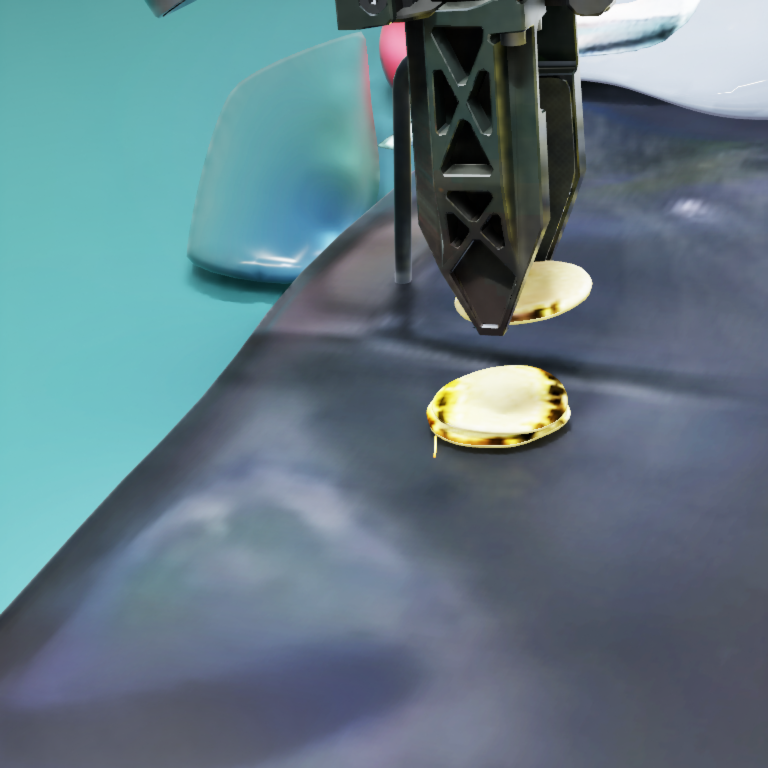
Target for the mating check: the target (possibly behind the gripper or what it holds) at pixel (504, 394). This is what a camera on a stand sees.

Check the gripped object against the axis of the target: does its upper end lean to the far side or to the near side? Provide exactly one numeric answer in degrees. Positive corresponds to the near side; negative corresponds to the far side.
-1.0
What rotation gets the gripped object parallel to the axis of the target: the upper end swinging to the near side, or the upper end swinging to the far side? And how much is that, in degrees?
1.0° to the near side
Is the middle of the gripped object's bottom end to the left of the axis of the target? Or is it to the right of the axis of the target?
Right
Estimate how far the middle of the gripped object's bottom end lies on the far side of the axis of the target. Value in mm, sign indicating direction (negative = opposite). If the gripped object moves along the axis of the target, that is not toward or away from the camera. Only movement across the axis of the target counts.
-1.3
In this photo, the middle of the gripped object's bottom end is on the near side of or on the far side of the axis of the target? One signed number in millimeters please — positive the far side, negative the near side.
-1.3
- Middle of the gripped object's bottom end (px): (524, 299)
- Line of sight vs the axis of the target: 63.6°
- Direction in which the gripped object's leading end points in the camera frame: [0.19, 0.89, 0.41]
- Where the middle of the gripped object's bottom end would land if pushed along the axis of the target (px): (529, 395)
